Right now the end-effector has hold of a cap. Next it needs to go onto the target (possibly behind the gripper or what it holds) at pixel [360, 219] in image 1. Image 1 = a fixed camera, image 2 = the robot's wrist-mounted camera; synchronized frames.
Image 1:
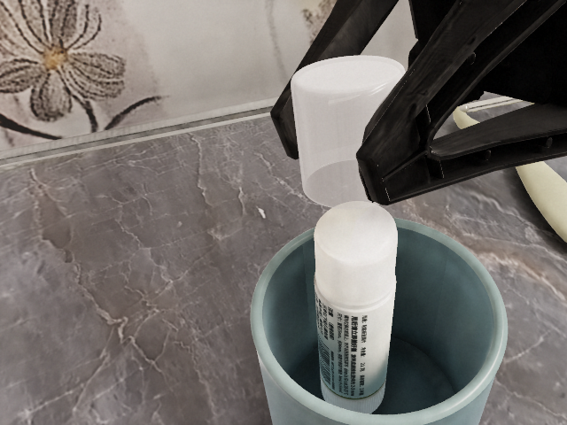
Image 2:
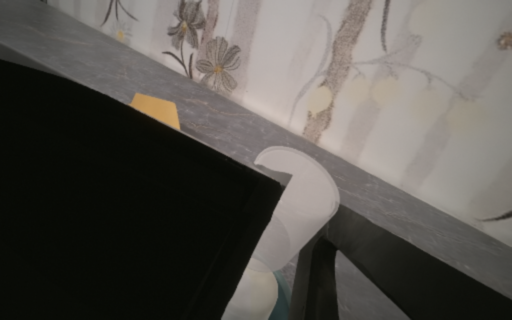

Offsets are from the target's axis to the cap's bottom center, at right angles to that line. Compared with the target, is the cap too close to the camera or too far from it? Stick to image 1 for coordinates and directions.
Too close

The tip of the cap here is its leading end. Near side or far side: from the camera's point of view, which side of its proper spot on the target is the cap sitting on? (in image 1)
Near side

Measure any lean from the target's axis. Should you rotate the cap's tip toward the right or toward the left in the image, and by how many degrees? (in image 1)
Toward the left, 3.4°

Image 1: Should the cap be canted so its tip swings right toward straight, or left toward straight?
Left

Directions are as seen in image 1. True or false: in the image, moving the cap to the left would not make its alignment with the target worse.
False

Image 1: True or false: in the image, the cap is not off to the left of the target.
False

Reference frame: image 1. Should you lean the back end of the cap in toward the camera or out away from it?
toward

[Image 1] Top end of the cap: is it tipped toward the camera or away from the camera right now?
away

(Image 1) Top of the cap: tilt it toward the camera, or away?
Toward
